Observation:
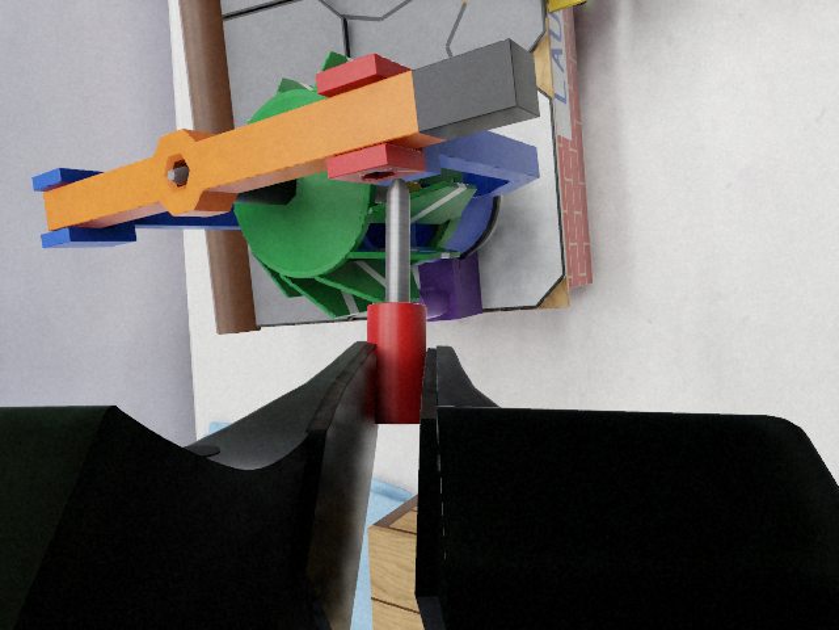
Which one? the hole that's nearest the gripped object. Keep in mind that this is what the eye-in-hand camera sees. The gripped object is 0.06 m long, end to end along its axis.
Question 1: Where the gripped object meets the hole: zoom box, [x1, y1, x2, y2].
[350, 120, 510, 280]
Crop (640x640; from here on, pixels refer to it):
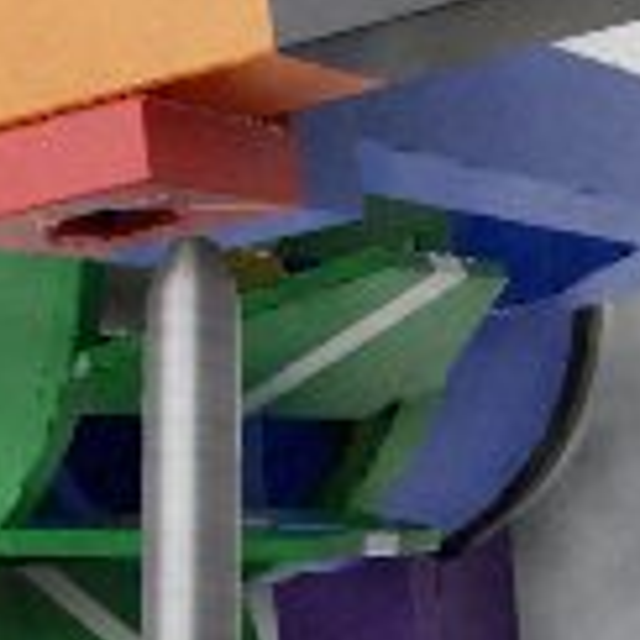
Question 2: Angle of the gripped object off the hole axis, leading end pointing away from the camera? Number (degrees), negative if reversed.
11
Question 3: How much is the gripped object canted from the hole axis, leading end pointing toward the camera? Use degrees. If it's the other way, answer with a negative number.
-11
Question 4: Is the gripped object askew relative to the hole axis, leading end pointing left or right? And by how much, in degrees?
Right, 7 degrees
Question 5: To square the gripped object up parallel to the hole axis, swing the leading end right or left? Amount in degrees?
Left, 7 degrees
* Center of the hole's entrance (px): [112, 222]
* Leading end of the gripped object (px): [193, 242]
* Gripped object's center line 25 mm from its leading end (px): [190, 634]
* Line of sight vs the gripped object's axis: 70 degrees
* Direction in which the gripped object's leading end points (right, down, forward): [0.00, -0.99, 0.14]
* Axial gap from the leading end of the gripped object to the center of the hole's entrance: 1.9 mm
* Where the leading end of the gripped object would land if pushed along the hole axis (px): [190, 212]
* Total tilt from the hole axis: 13 degrees
